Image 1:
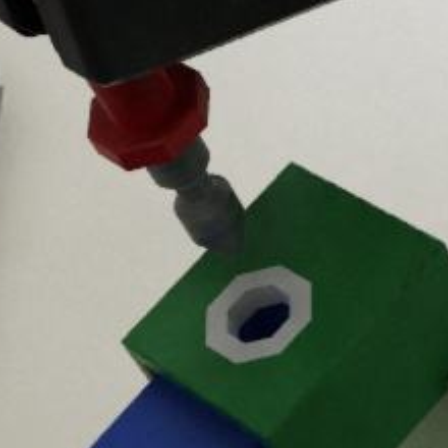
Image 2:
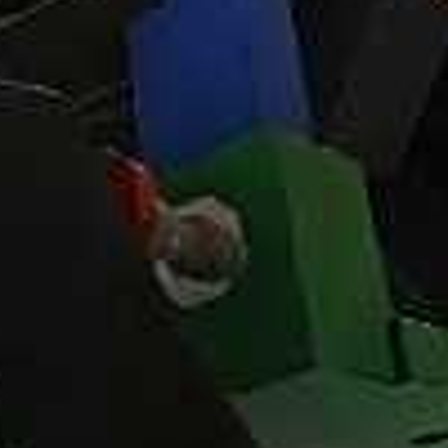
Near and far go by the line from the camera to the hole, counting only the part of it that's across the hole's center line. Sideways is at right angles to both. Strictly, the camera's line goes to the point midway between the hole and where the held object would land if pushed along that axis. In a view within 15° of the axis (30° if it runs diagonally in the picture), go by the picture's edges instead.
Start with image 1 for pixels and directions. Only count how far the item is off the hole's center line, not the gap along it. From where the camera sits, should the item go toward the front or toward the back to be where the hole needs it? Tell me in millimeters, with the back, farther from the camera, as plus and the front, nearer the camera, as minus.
-7 mm
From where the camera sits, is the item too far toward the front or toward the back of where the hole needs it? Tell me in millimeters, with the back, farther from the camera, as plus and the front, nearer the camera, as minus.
+7 mm
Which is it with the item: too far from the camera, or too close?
Too far from the camera, 7 mm.
